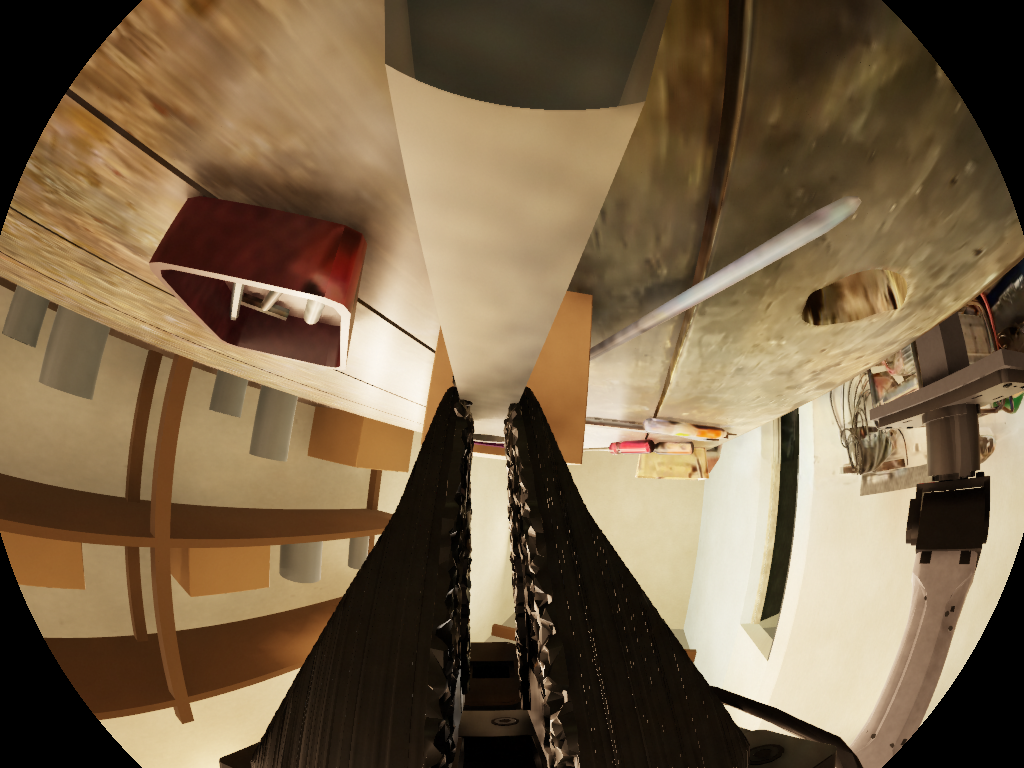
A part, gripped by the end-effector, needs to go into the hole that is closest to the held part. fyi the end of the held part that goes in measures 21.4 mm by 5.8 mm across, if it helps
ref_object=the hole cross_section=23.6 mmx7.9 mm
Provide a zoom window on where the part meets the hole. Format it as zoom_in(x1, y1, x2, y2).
zoom_in(400, 320, 590, 510)
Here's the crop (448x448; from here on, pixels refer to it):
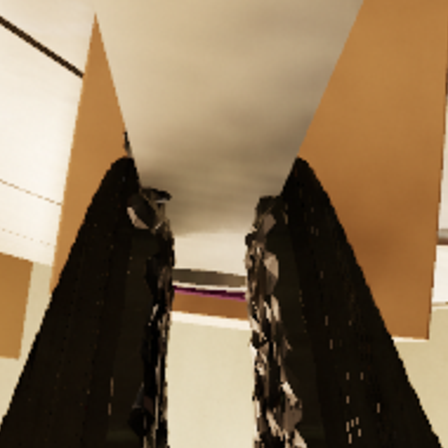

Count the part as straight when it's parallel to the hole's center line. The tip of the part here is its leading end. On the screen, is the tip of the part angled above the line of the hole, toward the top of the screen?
No

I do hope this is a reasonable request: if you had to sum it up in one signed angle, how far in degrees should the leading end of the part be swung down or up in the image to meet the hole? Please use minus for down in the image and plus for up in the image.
+3°

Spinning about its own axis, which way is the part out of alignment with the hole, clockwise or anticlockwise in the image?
It's out anticlockwise.

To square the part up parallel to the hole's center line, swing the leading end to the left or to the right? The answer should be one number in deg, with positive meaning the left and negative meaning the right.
0

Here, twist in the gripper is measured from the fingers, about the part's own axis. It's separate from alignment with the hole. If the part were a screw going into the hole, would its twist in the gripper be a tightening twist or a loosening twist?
It would be a tightening twist of 6 degrees.

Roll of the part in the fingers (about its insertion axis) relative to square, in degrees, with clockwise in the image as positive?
6°

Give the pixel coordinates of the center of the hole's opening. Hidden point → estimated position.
[248, 272]

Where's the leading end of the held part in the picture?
[204, 268]

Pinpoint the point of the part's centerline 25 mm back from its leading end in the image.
[207, 236]

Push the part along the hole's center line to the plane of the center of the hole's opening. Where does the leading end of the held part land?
[204, 271]

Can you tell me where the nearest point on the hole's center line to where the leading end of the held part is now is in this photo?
[250, 269]

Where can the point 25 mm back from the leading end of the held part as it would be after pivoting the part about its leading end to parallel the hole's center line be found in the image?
[205, 248]

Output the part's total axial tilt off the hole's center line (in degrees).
3
